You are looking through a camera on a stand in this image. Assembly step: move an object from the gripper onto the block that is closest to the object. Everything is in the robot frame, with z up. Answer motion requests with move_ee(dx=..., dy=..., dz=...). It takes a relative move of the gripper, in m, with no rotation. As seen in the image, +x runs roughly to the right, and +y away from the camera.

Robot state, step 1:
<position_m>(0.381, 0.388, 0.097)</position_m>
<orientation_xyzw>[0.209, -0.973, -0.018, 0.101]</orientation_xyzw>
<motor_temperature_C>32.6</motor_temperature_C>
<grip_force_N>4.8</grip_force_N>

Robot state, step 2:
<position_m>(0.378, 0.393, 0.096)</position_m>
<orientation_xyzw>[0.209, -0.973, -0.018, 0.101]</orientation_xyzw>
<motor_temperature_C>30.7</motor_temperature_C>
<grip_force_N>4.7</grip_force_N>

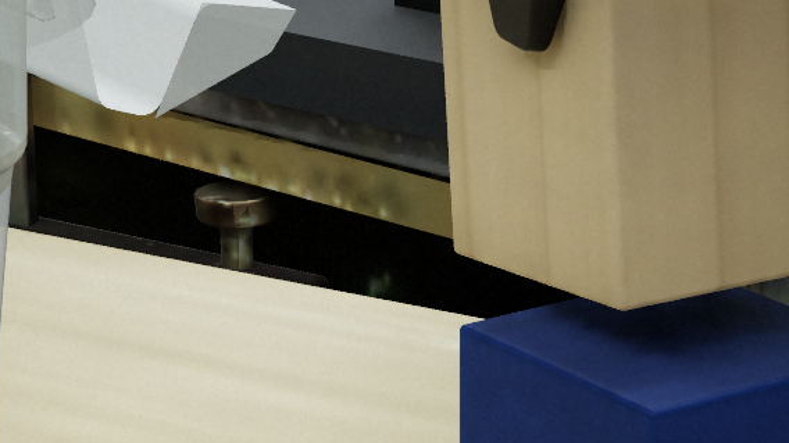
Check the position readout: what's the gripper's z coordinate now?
0.096 m
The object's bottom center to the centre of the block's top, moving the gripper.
move_ee(dx=0.000, dy=-0.010, dz=-0.010)
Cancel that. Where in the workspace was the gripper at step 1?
(0.381, 0.388, 0.097)
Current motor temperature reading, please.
30.7 C
